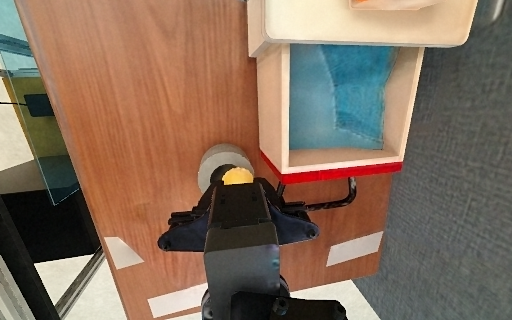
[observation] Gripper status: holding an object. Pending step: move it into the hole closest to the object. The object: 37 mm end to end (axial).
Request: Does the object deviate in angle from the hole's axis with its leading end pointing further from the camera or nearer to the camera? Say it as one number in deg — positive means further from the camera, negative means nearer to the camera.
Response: -4
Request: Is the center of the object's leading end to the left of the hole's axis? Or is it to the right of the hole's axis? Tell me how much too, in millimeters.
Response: right, 10.2 mm
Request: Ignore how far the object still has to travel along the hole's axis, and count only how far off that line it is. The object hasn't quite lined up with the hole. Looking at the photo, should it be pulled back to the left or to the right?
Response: It should be pulled back to the left.
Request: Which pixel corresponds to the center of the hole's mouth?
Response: (226, 179)
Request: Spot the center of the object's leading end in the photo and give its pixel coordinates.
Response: (237, 180)
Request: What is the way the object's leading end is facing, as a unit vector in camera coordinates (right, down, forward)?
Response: [-0.12, -0.37, 0.92]
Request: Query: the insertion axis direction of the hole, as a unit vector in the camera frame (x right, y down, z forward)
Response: [-0.18, -0.30, 0.94]
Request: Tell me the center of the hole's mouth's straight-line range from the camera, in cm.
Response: 20.5 cm
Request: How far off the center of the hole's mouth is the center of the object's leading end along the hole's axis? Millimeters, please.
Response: Can't tell exactly from this far: probably 0 to 15 mm. A closer look would settle it.
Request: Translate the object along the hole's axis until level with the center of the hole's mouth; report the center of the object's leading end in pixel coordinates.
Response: (237, 179)
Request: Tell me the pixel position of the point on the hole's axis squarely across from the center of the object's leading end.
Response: (227, 180)
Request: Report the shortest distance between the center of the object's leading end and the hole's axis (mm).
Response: 10.6 mm
